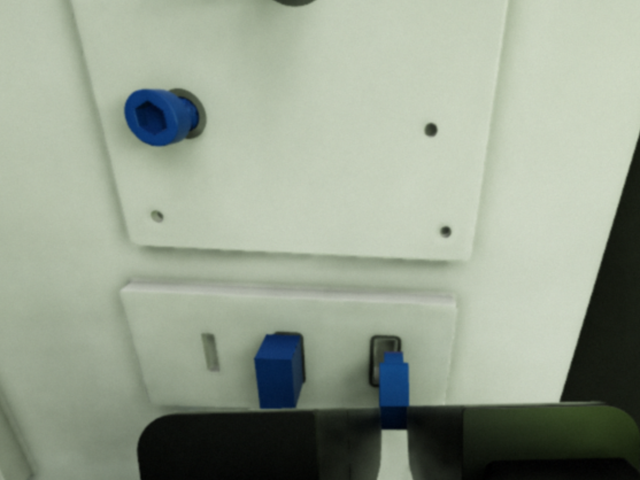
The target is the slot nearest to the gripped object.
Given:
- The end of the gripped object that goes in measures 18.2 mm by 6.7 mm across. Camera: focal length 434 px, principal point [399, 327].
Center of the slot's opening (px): [384, 362]
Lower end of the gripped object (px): [392, 372]
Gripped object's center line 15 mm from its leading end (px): [393, 397]
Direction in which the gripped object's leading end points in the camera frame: [-0.03, -0.47, 0.88]
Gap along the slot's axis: 4.4 mm
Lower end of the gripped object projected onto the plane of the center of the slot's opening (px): [392, 366]

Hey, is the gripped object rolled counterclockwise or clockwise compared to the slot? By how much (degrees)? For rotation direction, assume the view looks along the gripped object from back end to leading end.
Counterclockwise, 2°

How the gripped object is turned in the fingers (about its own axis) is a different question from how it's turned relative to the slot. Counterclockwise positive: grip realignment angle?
+3°

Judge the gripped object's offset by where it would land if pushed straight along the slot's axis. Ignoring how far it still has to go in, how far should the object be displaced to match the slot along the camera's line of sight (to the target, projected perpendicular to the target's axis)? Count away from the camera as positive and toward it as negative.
-1.6 mm

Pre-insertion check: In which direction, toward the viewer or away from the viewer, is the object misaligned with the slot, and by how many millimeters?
Away from the viewer, 1.6 mm

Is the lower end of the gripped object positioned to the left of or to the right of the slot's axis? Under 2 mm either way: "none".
Right

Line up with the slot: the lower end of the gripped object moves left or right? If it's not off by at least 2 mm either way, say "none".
Left

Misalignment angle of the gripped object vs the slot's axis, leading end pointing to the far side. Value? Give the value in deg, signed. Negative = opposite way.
+1
